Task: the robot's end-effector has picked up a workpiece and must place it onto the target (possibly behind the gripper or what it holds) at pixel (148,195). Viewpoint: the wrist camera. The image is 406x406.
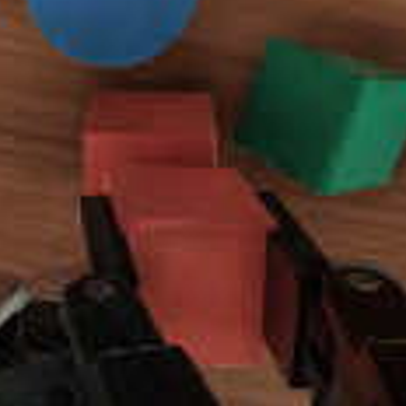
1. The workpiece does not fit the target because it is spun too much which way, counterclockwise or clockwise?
clockwise
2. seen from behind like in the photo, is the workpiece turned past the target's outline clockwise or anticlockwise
clockwise
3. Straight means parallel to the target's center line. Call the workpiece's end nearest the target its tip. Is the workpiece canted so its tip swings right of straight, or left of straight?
Left
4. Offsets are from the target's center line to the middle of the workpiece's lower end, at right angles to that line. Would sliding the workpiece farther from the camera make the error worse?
Yes
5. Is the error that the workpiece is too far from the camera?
Yes
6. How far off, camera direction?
5.3 mm too far from the camera.
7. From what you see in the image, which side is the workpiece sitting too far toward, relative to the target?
The right
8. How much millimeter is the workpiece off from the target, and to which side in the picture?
4.0 mm to the right
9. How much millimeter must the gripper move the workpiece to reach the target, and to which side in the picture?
4.0 mm to the left
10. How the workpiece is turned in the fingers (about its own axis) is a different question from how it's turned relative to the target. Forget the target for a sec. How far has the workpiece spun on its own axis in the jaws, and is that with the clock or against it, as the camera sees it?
4 degrees with the clock
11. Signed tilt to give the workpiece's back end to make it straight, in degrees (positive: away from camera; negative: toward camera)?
+5°
